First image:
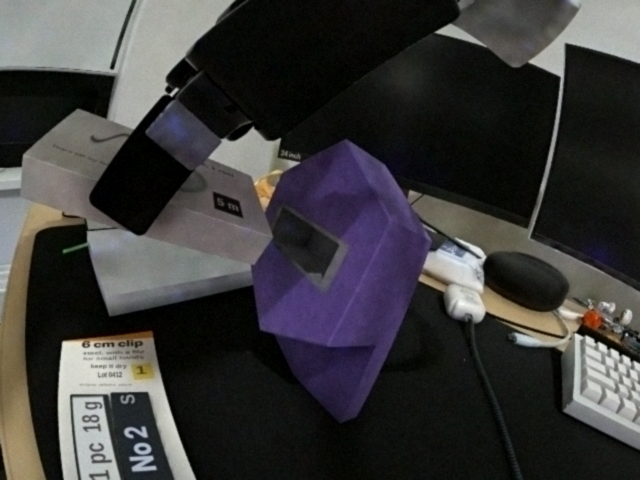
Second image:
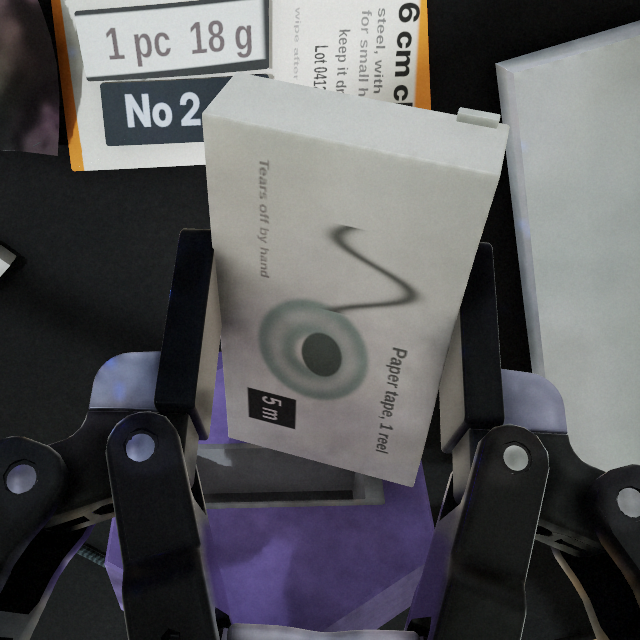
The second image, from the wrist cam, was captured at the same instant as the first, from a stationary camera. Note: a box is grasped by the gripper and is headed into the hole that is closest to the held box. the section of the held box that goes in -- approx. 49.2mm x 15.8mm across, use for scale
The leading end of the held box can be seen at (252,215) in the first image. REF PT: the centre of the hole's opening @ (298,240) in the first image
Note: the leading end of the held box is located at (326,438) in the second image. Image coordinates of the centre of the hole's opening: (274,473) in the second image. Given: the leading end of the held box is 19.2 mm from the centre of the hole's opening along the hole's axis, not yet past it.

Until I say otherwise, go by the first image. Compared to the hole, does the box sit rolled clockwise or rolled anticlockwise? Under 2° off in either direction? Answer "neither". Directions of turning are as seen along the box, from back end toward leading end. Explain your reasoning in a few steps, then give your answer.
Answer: Across its leading end, its midline runs from (244,228) to (261,201)
Matched to the hole, that would run from (245,231) to (259,199)
So it's rolled about 19° clockwise
Final answer: clockwise

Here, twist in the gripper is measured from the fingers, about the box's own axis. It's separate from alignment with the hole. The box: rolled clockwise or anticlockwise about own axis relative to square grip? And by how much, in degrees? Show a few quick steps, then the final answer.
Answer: Across its leading end, its midline runs from (244,228) to (261,201)
Square in the fingers, that would run from (245,230) to (260,199)
So it's rolled about 14° clockwise
Final answer: 14° clockwise

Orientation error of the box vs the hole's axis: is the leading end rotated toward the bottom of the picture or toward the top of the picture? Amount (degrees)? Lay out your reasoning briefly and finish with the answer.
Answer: Leading end at (252,215)
50 mm back along its center line: (145,178)
If it were straight, that would be at (144,180)
The difference has a component of 2.2 px toward the top of the picture
At about 2.59 px/mm, that's 2.2 / 2.59 = 0.8 mm
Its back end leans asin(0.8 / 50) = 1° that way, so its leading end points toward the bottom of the picture
Final answer: 1° down

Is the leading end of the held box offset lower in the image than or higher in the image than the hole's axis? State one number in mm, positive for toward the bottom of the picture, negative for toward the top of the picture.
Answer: -4.3

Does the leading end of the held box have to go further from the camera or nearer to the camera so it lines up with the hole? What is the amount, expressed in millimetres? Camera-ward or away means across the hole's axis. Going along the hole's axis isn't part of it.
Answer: 13.1 mm nearer

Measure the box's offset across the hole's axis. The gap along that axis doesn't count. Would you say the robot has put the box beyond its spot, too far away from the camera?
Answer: Yes

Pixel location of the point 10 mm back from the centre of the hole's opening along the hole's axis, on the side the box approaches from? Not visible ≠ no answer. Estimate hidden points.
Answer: (280,234)

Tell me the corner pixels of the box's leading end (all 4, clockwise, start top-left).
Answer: (251,175), (274,237), (254,266), (237,200)

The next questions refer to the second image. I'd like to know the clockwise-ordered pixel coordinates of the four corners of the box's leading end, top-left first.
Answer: (248,392), (423,437), (413,488), (228,438)

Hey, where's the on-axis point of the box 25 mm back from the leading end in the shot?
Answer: (333,378)

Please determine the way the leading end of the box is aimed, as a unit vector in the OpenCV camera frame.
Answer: [-0.05, 0.69, 0.72]

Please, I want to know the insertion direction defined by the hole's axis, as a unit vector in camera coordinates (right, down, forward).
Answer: [-0.06, 0.70, 0.71]

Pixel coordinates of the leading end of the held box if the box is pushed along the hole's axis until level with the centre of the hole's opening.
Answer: (322,477)

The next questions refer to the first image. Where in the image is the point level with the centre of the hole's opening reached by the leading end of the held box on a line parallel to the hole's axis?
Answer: (286,226)
